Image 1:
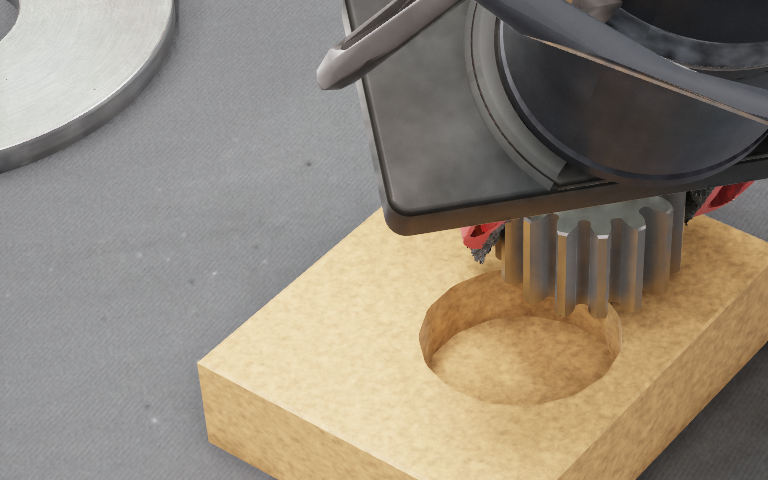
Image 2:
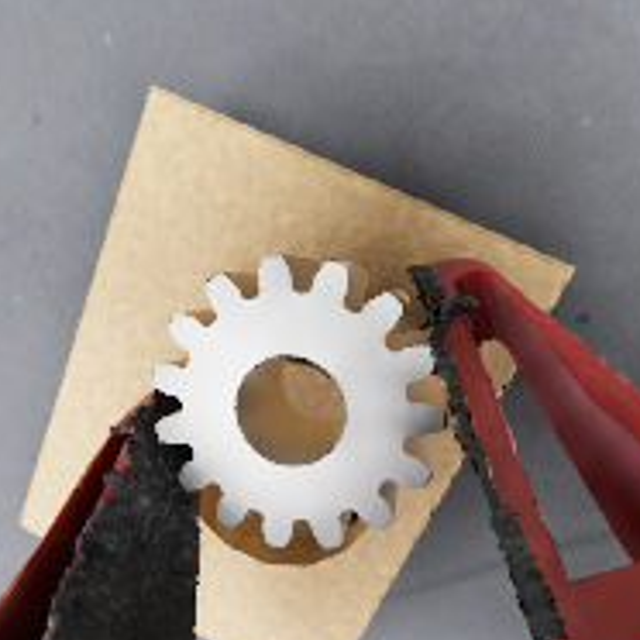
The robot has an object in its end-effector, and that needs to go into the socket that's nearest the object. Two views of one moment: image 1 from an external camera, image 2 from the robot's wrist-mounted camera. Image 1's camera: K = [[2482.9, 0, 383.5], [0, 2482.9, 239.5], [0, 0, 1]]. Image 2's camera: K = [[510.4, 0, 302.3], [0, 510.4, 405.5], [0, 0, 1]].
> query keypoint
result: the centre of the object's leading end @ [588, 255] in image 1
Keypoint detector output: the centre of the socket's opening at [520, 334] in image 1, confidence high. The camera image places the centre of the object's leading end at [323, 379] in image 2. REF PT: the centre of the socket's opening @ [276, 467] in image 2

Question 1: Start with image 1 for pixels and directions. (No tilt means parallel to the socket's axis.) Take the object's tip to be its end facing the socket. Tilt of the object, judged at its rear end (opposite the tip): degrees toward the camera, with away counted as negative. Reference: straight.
2°
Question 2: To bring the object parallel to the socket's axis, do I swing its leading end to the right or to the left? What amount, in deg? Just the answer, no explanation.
Right, 2°
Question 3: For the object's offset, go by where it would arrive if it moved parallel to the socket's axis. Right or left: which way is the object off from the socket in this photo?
It's off to the right.
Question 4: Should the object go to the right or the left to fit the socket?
It should go to the left.
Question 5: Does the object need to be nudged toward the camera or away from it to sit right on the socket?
Toward it
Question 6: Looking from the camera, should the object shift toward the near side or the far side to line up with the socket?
Near side
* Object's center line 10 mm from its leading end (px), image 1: [589, 223]
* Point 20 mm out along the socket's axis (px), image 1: [518, 267]
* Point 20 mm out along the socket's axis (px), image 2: [241, 501]
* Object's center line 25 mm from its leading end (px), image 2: [289, 411]
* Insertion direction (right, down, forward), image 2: [0.26, -0.19, 0.95]
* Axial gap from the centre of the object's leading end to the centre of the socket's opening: 7.9 mm
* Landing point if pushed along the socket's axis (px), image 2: [331, 373]
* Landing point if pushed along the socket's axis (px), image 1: [588, 281]
